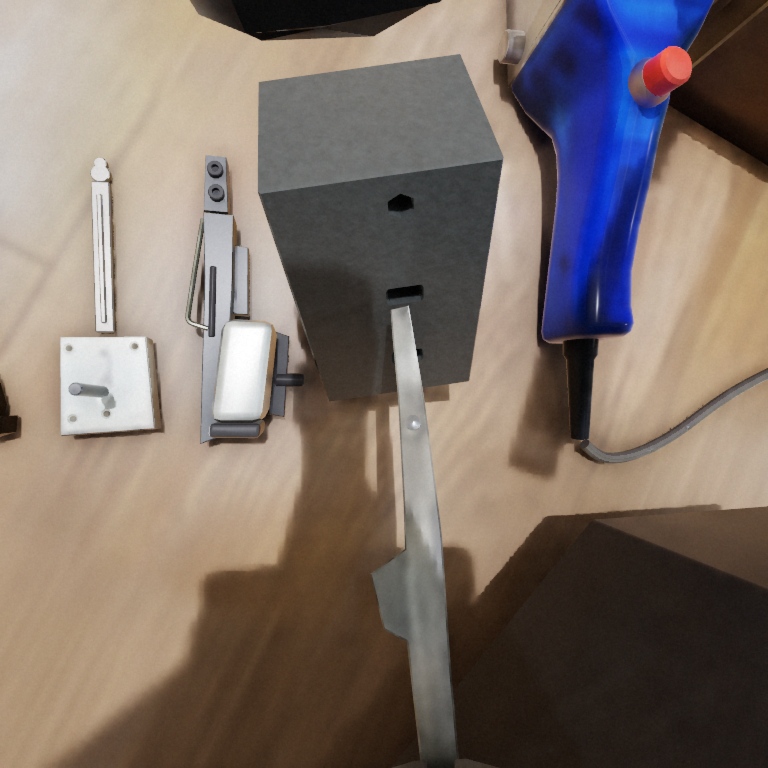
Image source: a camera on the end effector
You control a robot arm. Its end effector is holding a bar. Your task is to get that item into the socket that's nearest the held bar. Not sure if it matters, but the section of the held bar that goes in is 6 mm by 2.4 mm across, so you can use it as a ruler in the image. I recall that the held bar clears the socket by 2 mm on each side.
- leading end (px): (399, 308)
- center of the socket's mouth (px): (404, 295)
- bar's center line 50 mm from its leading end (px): (418, 498)
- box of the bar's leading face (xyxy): [390, 304, 409, 311]
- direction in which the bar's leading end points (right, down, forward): [-0.07, -0.91, 0.40]
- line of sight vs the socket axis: 49°
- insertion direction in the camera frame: [-0.13, -0.84, 0.52]

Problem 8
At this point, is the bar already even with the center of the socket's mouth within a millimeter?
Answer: no
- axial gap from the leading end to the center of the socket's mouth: 3.9 mm
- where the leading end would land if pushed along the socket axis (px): (397, 297)

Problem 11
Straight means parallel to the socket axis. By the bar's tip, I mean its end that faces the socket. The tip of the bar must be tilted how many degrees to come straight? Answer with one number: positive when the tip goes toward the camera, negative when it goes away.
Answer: -8°

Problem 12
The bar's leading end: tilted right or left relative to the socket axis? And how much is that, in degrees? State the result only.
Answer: right, 4°

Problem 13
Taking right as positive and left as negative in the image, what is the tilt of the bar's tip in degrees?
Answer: 4°

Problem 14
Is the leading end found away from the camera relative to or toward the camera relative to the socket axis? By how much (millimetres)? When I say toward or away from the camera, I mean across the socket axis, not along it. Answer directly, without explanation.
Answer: away, 0.1 mm
